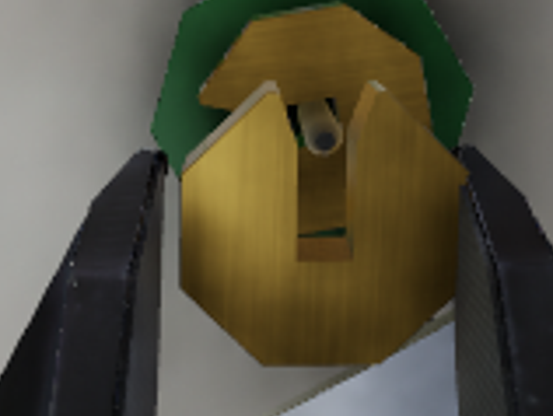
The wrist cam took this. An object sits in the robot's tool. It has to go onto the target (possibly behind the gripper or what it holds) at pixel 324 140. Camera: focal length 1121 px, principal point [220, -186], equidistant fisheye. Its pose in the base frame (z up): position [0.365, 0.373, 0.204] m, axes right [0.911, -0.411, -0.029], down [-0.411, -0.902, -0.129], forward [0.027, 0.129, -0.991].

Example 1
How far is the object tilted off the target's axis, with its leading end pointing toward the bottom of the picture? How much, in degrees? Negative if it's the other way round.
0
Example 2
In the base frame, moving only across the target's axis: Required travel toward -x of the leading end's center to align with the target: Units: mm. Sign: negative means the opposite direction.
-4.6
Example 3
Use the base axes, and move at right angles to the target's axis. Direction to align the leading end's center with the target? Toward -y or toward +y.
+y
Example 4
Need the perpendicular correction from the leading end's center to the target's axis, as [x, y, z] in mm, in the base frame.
[4.6, 7.0, 0.0]
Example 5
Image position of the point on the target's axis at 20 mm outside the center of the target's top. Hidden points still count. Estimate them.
[334, 165]
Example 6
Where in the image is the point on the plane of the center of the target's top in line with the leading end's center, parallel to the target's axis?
[315, 196]
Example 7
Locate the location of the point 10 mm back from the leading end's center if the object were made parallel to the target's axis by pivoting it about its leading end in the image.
[323, 228]
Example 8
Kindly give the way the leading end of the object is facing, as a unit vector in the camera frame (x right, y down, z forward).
[0.03, 0.13, 0.99]
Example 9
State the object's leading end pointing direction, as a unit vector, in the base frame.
[0.00, 0.00, -1.00]
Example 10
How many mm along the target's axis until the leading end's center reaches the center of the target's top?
Hard to tell when looking along the axis: probably 2 to 19 mm. A look from the side would help.
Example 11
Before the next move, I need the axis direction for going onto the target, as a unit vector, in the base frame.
[0.00, 0.00, -1.00]
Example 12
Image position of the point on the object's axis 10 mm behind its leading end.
[323, 228]
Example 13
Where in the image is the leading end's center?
[319, 211]
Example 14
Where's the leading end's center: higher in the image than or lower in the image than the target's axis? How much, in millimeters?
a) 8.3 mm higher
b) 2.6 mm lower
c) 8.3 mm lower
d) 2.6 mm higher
c
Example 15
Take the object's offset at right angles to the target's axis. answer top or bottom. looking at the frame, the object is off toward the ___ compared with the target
bottom
